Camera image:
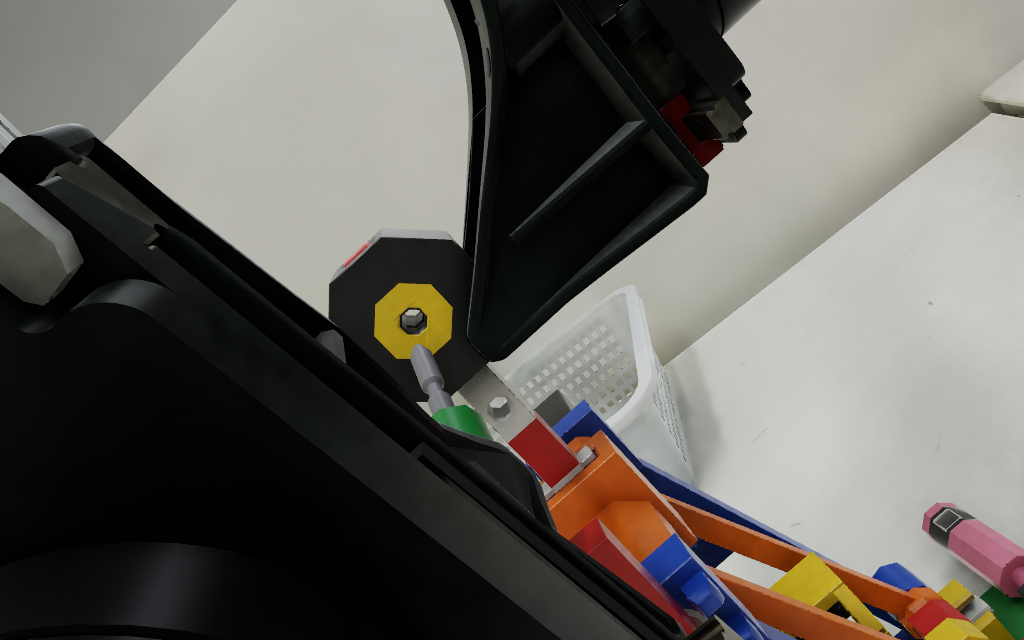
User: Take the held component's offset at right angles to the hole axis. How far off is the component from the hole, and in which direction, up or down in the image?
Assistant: 4.1 mm down

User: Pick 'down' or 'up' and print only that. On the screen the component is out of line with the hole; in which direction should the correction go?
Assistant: up

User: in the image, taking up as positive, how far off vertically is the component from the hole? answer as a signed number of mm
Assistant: -4.1 mm

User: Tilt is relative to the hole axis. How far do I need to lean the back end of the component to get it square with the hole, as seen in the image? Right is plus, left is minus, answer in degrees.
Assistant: -12°

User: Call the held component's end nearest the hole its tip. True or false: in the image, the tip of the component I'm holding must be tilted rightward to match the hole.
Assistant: True

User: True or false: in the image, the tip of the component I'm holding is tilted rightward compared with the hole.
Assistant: False

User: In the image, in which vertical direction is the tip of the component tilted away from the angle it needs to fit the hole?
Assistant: Up

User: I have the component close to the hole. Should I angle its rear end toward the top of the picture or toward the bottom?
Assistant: Top
